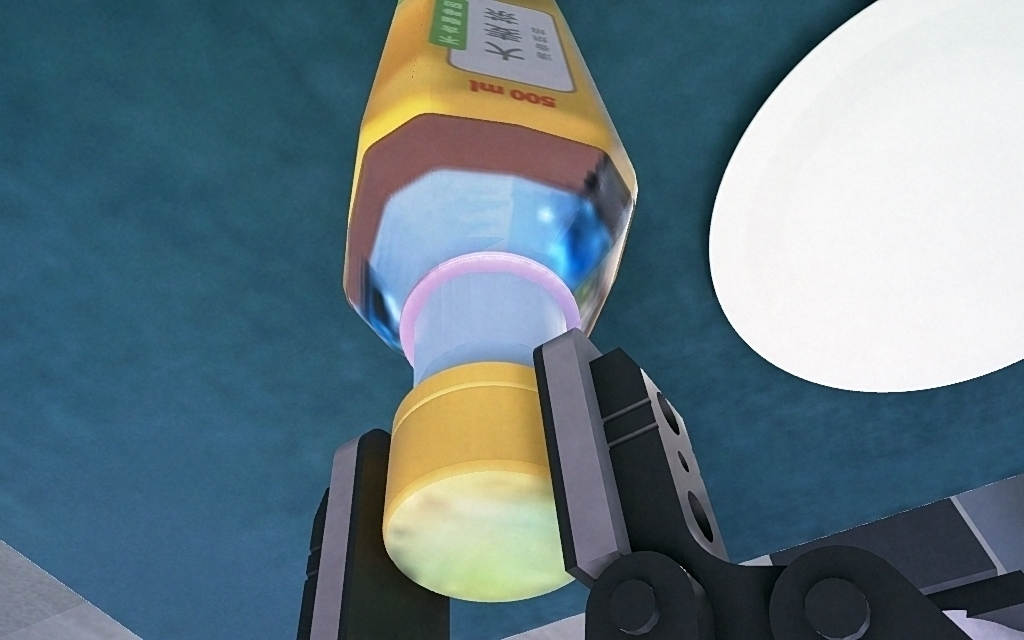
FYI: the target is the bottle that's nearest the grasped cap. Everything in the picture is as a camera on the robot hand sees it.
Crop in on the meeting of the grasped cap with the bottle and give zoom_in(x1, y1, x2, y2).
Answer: zoom_in(330, 250, 720, 640)
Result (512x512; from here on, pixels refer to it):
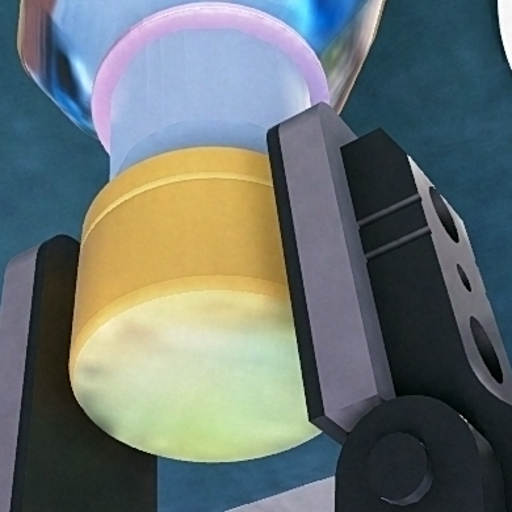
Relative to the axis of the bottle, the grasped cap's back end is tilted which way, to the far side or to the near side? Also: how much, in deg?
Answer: 2° to the far side
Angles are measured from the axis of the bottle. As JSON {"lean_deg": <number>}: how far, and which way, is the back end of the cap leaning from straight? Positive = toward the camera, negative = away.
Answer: {"lean_deg": -2}
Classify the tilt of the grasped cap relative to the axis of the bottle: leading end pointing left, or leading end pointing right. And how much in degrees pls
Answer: 1° right
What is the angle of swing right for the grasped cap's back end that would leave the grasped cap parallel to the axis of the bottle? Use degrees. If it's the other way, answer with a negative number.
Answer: 1
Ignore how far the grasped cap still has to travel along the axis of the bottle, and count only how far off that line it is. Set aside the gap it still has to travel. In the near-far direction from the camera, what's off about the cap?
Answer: It's too far from the camera.
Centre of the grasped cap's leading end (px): (212, 242)
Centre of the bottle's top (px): (215, 201)
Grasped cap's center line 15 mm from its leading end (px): (213, 341)
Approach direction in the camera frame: [-0.04, -0.58, 0.81]
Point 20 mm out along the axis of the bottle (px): (218, 324)
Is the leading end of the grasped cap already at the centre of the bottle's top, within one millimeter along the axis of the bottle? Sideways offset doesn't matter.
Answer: No
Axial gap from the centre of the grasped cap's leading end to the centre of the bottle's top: 5 mm
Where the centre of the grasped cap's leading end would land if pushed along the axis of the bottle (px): (212, 214)
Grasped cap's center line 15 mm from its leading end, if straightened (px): (215, 337)
